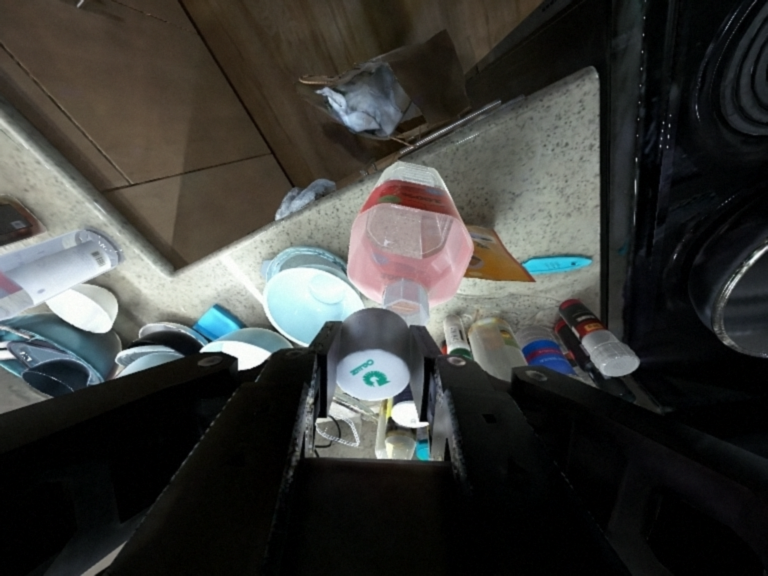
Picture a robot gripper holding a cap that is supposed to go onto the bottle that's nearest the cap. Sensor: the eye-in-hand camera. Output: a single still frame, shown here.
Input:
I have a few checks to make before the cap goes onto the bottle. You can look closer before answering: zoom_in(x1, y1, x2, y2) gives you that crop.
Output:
zoom_in(280, 230, 470, 420)
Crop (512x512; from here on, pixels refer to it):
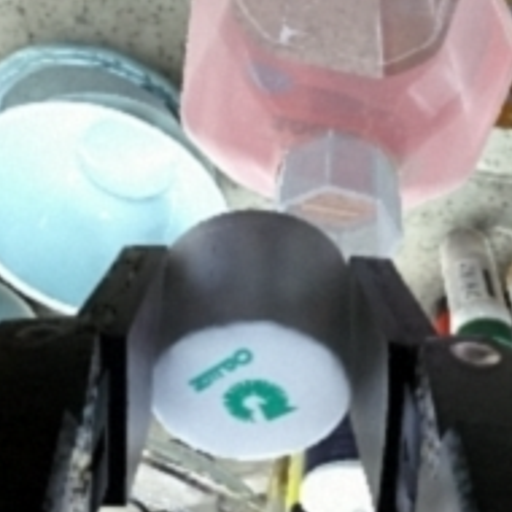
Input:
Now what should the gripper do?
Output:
Tilt the cap's back end 6° left and 4° away from the camera, pivoting on its leading end. Move the cap 13.4 mm right and 4.5 mm away from the camera. Then guide it straight on.
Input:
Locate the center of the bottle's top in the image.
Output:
[333, 240]
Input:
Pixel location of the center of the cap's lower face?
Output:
[254, 286]
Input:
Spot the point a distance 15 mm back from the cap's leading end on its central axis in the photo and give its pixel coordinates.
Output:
[252, 352]
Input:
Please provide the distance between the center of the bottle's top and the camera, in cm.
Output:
13.4 cm
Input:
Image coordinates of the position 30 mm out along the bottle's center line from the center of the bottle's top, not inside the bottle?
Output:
[327, 362]
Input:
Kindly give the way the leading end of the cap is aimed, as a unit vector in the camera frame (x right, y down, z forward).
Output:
[0.00, -0.50, 0.87]
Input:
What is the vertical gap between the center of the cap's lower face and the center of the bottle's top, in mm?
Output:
19.4
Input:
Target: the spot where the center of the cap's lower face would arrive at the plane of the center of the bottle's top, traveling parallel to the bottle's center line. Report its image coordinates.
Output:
[267, 215]
